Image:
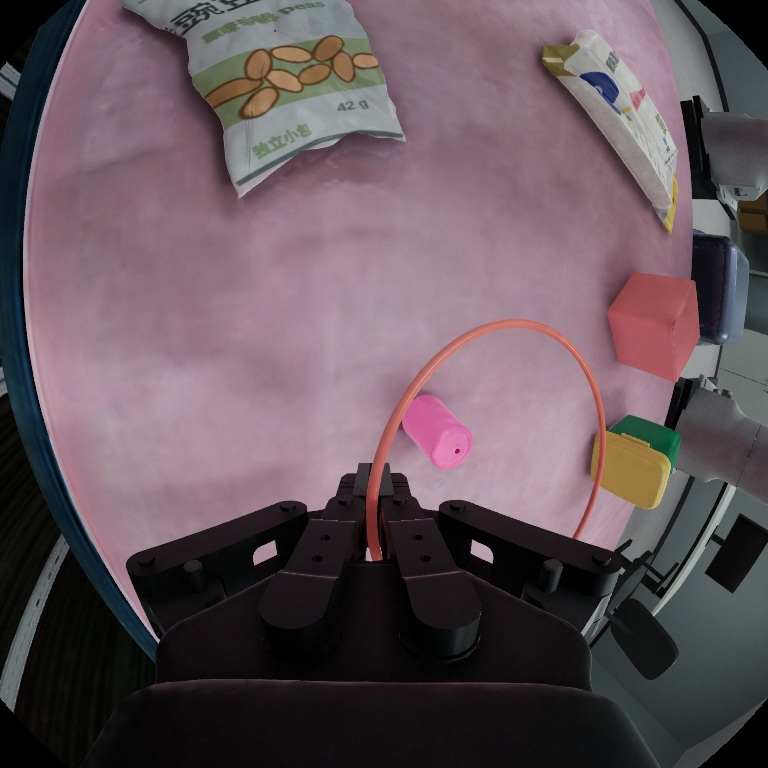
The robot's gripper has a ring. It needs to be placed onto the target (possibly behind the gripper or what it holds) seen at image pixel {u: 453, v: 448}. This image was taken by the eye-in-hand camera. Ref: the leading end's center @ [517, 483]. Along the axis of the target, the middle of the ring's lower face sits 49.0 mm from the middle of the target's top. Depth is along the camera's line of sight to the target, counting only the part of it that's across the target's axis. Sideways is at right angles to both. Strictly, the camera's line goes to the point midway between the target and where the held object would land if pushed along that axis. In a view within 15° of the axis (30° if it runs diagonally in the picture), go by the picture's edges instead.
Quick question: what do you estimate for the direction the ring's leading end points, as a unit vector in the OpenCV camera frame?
[-0.39, -0.04, 0.92]

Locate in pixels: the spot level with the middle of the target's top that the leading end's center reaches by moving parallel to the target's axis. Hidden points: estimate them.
[461, 438]

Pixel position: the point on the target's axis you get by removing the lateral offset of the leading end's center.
[507, 496]

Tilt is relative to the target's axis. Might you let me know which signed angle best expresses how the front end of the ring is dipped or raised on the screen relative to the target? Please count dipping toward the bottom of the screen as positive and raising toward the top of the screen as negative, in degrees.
+13°

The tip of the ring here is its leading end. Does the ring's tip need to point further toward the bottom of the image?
No
